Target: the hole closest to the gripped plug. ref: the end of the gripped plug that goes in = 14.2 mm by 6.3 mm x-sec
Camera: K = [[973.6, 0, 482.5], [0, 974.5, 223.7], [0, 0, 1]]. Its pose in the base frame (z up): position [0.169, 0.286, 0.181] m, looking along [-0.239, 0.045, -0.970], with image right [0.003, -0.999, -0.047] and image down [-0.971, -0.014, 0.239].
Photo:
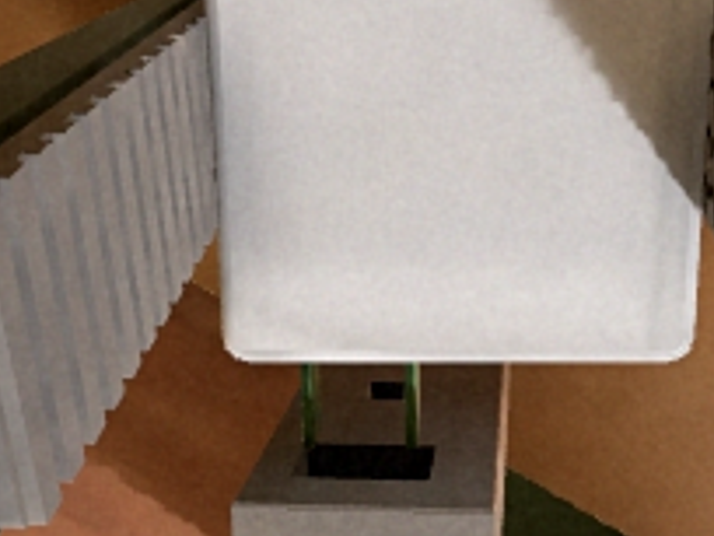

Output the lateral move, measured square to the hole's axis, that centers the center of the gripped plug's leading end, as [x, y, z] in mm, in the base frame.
[0.0, -0.7, 2.5]
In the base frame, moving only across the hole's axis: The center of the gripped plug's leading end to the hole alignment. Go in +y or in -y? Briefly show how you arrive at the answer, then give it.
Move right ≈ 0.3 mm, along [0.00, -0.98, -0.18]
Move away from the camera ≈ -2.6 mm, along [0.00, 0.18, -0.98]
y: 0.3 × -0.98 + -2.6 × 0.18 = -0.8 mm
So: -y
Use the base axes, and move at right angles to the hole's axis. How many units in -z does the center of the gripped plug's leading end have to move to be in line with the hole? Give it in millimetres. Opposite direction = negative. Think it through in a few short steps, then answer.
Move right ≈ 0.3 mm, along [0.00, -0.98, -0.18]
Move away from the camera ≈ -2.6 mm, along [0.00, 0.18, -0.98]
z: 0.3 × -0.18 + -2.6 × -0.98 = 2.5 mm
So: -2.5
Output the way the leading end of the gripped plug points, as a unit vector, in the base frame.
[-1.00, 0.00, 0.01]
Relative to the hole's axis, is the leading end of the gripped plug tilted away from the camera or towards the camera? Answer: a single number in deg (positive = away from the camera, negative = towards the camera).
-1
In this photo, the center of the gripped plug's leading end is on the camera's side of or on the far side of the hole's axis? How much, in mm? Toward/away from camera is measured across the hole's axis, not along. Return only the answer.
far side, 2.6 mm
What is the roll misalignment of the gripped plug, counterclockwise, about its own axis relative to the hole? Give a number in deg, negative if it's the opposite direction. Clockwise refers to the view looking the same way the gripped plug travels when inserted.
+4
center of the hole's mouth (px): (365, 461)
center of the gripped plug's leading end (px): (362, 438)
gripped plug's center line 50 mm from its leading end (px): (354, 39)
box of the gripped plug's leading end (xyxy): [302, 427, 419, 449]
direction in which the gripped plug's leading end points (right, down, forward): [-0.01, 0.97, 0.23]
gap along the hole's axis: 1.9 mm
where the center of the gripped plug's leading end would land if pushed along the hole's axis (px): (362, 451)
